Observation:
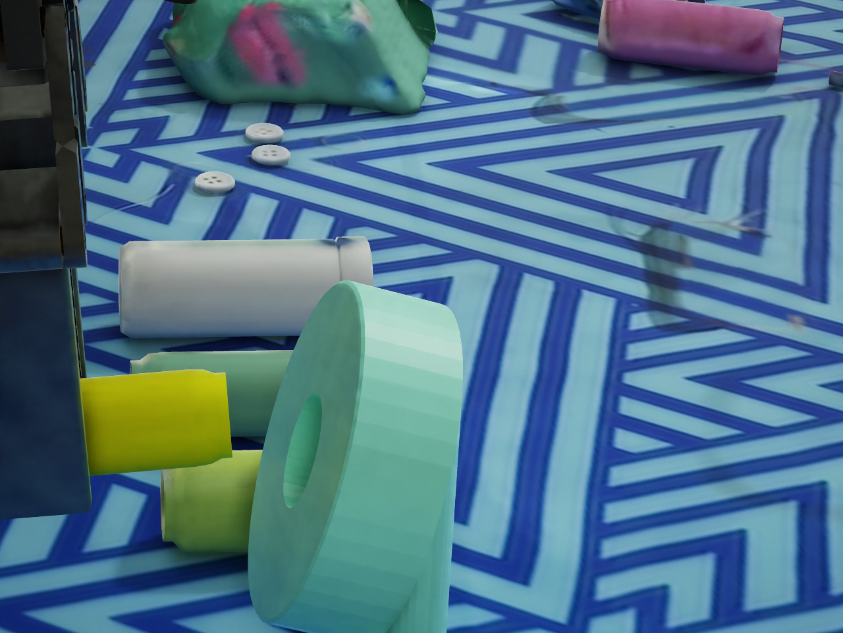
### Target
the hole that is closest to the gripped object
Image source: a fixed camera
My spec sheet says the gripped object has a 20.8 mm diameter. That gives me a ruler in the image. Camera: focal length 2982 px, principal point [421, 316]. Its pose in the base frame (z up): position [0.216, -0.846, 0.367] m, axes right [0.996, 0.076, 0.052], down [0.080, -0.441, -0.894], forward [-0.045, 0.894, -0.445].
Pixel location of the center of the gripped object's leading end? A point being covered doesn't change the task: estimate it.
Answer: [228, 414]

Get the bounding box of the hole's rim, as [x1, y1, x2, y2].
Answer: [283, 393, 321, 507]

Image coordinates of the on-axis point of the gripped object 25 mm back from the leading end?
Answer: [111, 424]

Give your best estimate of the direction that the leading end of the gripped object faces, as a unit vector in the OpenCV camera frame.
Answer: [0.99, -0.08, 0.07]

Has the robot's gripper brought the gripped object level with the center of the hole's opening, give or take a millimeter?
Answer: no

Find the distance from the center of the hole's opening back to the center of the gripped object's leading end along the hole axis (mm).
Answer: 16.4 mm

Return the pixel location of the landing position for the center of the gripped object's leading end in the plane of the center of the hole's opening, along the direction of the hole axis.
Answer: [301, 432]

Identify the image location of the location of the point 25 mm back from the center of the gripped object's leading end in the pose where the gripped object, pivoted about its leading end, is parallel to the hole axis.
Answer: [116, 388]

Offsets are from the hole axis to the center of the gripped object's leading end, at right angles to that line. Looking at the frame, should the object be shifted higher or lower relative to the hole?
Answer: Lower

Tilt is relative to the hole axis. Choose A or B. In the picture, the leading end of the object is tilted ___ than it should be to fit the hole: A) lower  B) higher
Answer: B

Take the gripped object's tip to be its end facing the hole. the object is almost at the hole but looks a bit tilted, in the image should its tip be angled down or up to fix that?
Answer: its tip should be angled down.

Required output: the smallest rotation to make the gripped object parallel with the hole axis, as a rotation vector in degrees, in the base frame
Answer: [-4, 21, 2]

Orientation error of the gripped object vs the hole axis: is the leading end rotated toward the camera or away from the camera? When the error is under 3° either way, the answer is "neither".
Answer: toward

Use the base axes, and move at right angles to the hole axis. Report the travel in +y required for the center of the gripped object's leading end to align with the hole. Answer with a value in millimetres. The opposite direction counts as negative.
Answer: -5.6

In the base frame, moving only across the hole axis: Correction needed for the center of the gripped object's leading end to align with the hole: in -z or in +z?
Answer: -z

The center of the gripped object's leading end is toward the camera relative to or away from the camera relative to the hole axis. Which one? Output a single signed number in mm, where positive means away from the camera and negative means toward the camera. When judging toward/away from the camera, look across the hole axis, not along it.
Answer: +4.5

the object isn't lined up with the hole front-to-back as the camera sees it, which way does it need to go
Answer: forward, toward the camera

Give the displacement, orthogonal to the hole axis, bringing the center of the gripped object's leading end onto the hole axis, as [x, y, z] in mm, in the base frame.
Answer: [0.9, -5.6, -1.2]

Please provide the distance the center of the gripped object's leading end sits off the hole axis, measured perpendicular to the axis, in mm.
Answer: 5.8 mm
